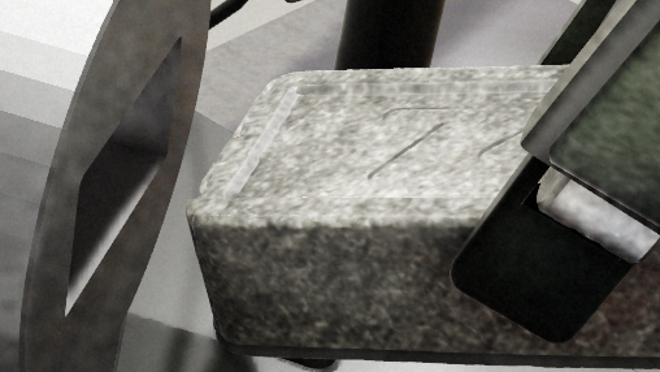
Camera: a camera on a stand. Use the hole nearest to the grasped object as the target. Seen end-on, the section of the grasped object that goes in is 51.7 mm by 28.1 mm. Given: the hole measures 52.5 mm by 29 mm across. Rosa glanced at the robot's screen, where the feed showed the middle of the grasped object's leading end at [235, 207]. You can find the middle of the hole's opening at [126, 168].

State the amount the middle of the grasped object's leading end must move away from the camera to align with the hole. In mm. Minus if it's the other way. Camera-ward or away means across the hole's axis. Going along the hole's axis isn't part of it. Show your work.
Leading end at [235, 207], hole at [126, 168]
Gap along the axis ≈ 19.7 mm
Pushed straight in, it lands at [133, 177]
Its miss has a component of 8.9 px farther from the camera
Scale that way ≈ 1.27 px/mm
Offset = 8.9 / 1.27 = 7.0 mm
Answer: -7.0
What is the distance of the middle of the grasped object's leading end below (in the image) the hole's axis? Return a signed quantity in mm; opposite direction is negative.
+1.1
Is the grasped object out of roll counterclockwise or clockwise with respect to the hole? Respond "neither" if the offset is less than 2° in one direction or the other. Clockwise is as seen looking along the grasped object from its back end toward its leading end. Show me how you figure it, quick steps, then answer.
Across its leading end, its midline runs from [218, 143] to [252, 269]
Matched to the hole, that would run from [218, 142] to [252, 270]
So it's rolled about 1° counterclockwise
Answer: neither
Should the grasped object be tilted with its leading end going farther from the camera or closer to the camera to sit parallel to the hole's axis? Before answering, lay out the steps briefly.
If it were straight, the grasped object would be seen about 80° from end-on
It's seen about 66° from end-on
Its back end leans 80 - 66 = 14° closer to the camera, so its leading end points farther from the camera
Answer: Closer
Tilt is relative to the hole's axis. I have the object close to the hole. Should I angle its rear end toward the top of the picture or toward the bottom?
Bottom
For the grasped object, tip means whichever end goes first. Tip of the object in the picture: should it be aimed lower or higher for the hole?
higher
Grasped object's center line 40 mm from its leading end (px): [449, 206]
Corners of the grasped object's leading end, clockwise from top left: [258, 81], [289, 203], [211, 344], [172, 213]
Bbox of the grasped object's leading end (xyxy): [172, 81, 289, 344]
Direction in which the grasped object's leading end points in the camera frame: [-0.92, 0.02, 0.39]
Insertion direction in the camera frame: [-0.95, -0.28, 0.16]
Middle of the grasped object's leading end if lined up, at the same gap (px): [231, 199]
